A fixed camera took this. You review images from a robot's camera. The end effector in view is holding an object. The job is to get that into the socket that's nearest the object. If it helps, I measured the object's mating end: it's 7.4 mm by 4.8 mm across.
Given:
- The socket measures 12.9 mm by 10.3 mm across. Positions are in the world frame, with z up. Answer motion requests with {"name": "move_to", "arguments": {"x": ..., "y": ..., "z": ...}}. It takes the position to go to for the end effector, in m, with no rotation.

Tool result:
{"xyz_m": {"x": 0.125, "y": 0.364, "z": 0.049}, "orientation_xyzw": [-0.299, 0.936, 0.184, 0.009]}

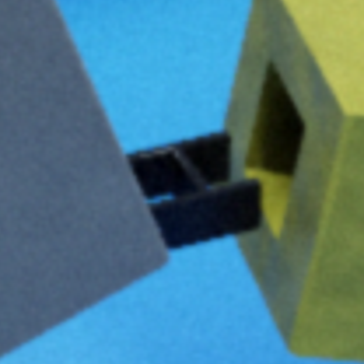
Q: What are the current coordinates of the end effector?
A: {"x": 0.125, "y": 0.364, "z": 0.049}
